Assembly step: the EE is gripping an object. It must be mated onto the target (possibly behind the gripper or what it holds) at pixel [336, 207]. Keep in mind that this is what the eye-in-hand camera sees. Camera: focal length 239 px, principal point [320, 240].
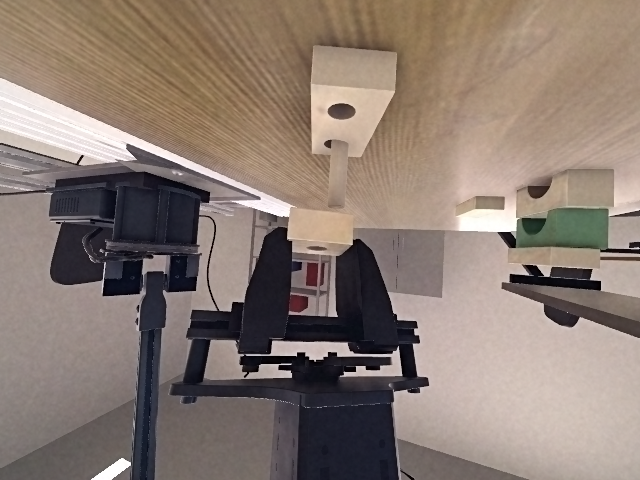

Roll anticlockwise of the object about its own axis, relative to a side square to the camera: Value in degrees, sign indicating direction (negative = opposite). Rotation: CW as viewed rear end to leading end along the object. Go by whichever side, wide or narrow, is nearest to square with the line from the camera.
-6
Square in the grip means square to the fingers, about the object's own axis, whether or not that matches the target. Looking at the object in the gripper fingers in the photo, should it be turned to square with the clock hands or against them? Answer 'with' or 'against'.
with
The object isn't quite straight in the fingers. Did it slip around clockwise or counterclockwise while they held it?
It slipped around counterclockwise, 10 degrees.
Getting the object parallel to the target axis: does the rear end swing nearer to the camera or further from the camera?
Further
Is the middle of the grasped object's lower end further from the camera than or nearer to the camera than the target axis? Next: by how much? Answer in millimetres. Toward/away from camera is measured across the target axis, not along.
Unclear from this view: somewhere between 10 mm nearer and 3 mm further. A closer look or another angle would help.
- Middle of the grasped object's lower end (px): [318, 220]
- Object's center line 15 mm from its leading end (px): [316, 248]
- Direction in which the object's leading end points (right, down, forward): [0.06, -0.97, 0.25]
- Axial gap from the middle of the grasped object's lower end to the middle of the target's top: 8 mm
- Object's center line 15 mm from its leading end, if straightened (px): [316, 249]
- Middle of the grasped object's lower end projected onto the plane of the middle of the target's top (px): [319, 205]
